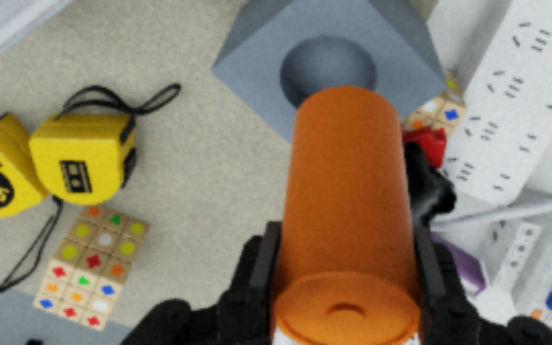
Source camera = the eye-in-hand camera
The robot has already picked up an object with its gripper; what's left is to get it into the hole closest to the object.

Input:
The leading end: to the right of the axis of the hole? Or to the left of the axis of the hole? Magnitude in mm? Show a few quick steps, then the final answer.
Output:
Leading end at [346, 124], hole at [328, 79]
Gap along the axis ≈ 37.9 mm
Pushed straight in, it lands at [346, 79]
Its miss has a component of 18.3 px to the right
Scale that way ≈ 1.87 px/mm
Offset = 18.3 / 1.87 = 9.8 mm
Answer: right, 9.8 mm
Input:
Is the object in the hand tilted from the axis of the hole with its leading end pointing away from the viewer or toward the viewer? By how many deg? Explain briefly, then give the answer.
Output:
Leading end at [346, 124]
50 mm back along its center line: [346, 226]
If it were straight, that would be at [347, 211]
The difference has a component of 16.5 px away from the viewer
At about 2.08 px/mm, that's 16.5 / 2.08 = 7.9 mm
Its back end leans asin(7.9 / 50) = 9° that way, so its leading end points toward the viewer
Answer: toward, 9°
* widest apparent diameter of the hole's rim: 98 px
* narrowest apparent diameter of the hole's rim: 84 px
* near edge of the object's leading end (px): [348, 84]
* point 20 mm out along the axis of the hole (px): [327, 101]
